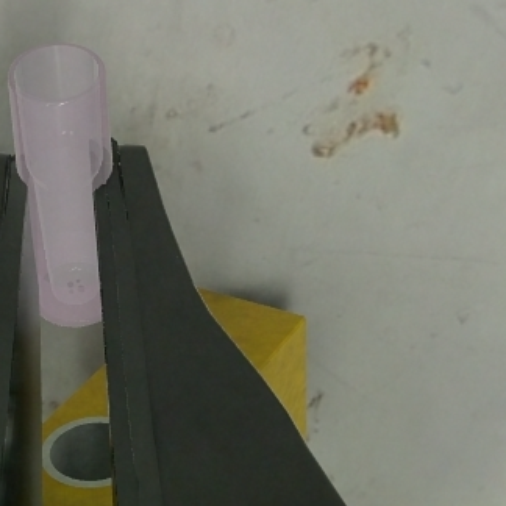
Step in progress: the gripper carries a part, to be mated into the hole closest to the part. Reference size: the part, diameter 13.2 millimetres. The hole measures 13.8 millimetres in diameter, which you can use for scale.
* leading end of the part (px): (76, 292)
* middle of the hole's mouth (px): (94, 450)
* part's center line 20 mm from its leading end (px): (67, 191)
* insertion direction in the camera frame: [0.09, 0.87, 0.48]
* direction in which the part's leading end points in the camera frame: [0.05, 0.69, 0.72]
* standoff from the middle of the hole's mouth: 28.9 mm
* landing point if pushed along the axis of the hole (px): (93, 450)

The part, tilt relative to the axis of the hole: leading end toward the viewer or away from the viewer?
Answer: away

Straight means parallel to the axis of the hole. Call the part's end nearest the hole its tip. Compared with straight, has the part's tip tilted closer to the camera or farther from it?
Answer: Farther from the camera.

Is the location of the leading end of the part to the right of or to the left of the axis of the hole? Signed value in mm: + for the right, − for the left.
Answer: -0.1

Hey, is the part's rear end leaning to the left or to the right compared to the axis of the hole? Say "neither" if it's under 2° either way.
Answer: neither
